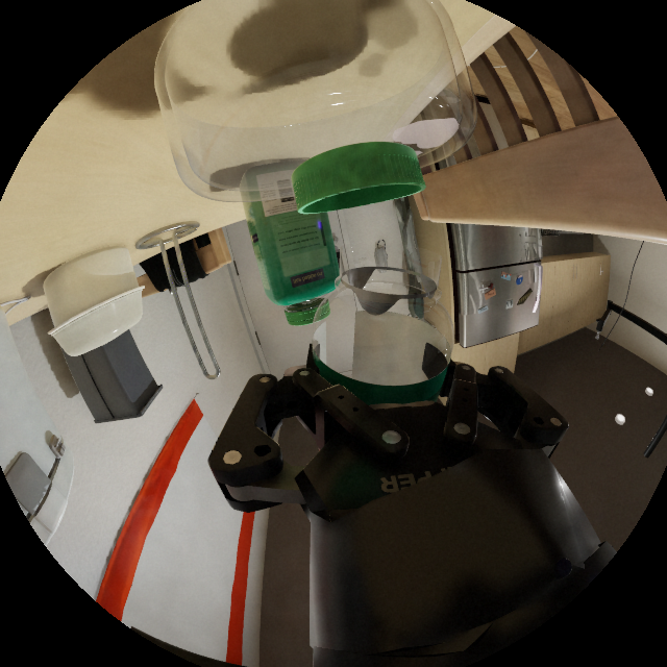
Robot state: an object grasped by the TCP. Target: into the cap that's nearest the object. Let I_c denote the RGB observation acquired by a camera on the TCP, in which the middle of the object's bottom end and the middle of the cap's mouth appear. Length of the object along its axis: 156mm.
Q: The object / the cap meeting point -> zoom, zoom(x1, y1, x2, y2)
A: zoom(170, 150, 520, 500)
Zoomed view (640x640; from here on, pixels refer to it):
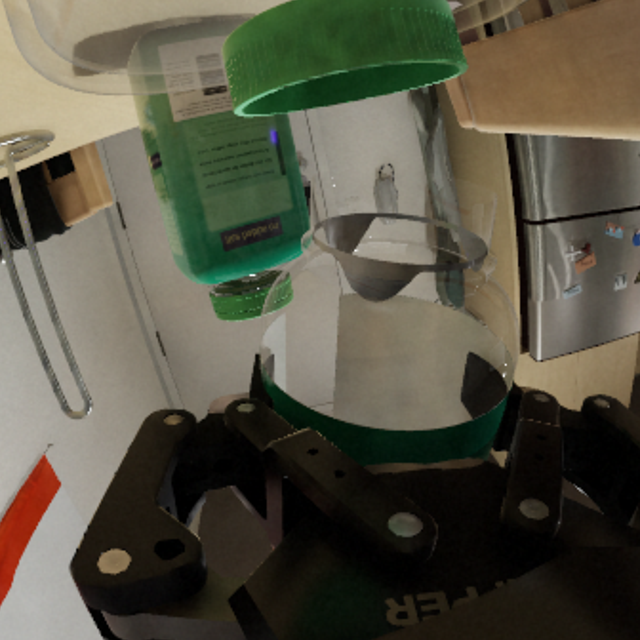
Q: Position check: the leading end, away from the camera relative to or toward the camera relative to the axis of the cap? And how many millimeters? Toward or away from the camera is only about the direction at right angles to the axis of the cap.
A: Hard to tell from this view: somewhere between 1 mm away and 16 mm away. A closer look or another angle would help.
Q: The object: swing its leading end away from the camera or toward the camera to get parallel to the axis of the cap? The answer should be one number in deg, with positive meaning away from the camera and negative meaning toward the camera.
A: 5
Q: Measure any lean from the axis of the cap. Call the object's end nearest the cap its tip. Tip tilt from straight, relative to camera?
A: 5° toward the camera.
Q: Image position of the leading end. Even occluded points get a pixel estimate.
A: (404, 182)
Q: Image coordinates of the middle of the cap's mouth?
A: (350, 87)
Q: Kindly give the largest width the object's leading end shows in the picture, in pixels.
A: 188
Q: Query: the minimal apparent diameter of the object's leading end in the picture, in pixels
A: 31
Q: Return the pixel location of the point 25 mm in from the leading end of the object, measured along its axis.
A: (397, 268)
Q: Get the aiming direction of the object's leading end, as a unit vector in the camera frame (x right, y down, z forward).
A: [0.00, -0.87, -0.49]
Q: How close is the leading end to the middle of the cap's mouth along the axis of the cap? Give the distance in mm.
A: 27 mm
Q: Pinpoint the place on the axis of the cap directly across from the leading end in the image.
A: (370, 189)
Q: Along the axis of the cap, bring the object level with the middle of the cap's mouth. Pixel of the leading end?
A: (386, 84)
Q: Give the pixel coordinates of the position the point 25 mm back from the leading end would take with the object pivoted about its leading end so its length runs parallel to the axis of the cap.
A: (417, 270)
